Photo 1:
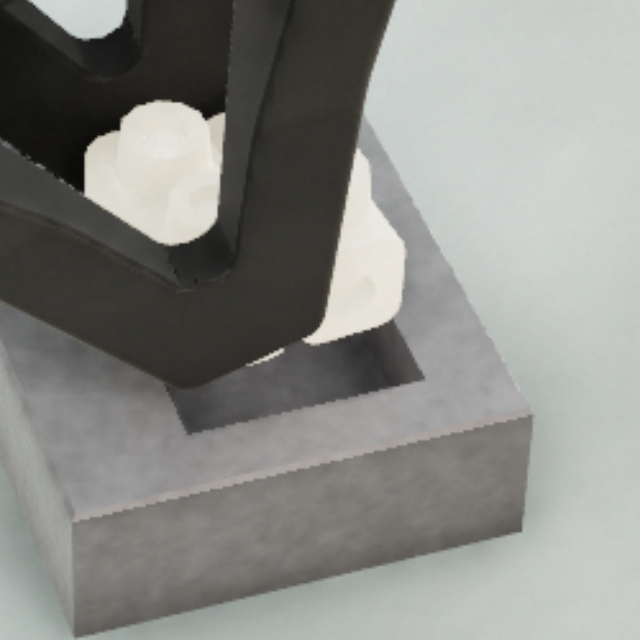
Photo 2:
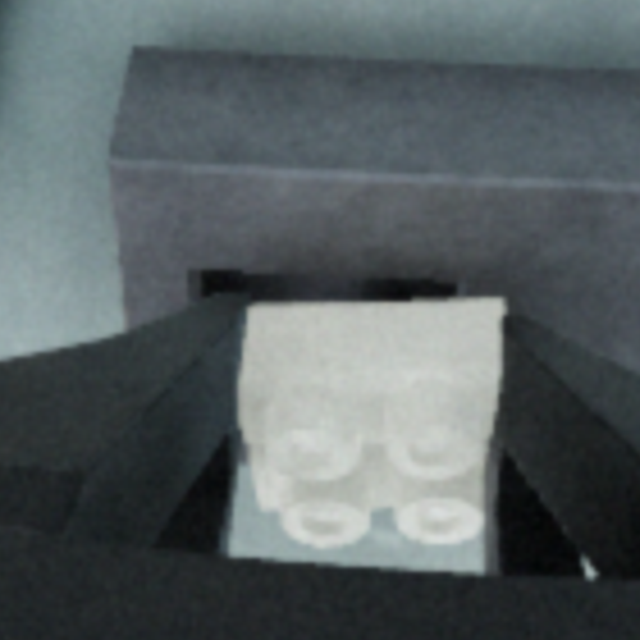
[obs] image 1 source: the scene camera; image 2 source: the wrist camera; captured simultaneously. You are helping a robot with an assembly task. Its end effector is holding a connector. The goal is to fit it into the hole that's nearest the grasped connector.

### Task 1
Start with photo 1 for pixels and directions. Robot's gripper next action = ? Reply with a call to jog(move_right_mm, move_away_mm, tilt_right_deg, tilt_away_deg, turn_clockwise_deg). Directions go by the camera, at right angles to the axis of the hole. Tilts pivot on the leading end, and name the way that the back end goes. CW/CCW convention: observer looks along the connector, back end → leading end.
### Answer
jog(2.1, -4.8, -1, 0, 6)
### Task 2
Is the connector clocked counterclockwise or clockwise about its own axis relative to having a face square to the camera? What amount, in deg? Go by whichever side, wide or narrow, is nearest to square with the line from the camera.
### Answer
counterclockwise, 26.7°
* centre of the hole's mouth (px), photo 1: [260, 314]
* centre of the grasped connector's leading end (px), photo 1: [239, 269]
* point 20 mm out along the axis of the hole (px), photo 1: [265, 147]
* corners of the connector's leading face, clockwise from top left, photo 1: [84, 219], [284, 161], [397, 319], [191, 383]
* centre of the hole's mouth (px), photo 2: [324, 355]
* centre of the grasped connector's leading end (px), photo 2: [380, 364]
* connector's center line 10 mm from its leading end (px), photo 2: [378, 449]
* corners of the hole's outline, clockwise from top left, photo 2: [187, 268], [465, 282], [450, 431], [198, 419]
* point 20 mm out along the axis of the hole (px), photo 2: [314, 528]
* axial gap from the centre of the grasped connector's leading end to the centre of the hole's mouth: 1.0 mm
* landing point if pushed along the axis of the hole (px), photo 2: [380, 355]
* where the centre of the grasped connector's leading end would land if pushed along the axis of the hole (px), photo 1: [238, 277]
